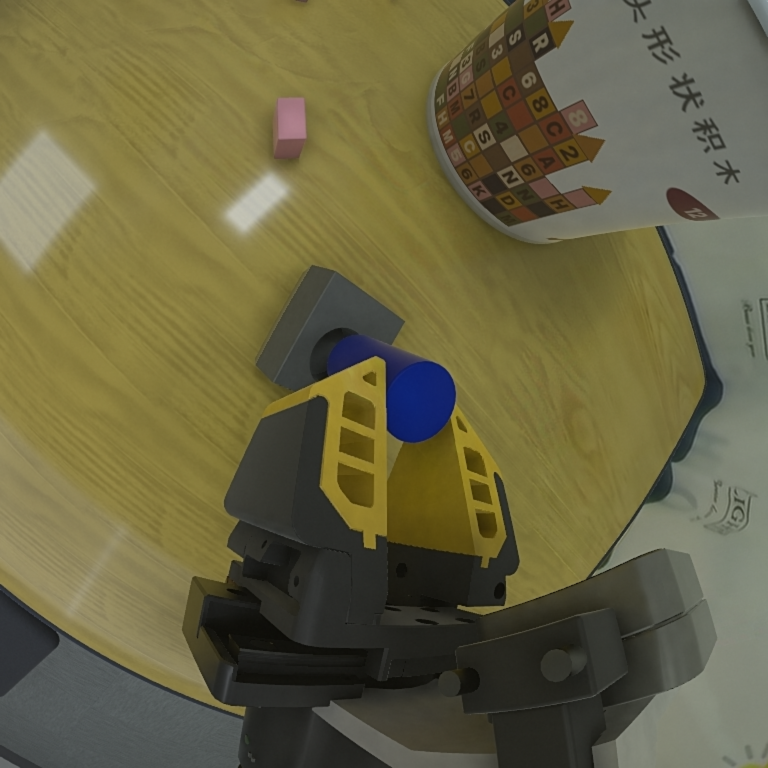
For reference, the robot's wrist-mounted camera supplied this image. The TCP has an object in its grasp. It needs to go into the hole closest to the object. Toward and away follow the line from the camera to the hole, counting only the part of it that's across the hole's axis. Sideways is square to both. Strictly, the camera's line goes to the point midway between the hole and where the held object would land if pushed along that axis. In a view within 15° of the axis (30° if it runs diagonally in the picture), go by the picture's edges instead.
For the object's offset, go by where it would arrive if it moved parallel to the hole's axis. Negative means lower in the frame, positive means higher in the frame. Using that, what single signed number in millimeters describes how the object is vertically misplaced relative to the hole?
+2.0 mm
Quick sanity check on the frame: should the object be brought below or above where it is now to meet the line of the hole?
Below
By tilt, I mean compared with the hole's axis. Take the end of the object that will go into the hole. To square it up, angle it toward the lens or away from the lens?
Toward the lens
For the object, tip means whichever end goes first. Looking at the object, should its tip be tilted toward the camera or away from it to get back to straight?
toward
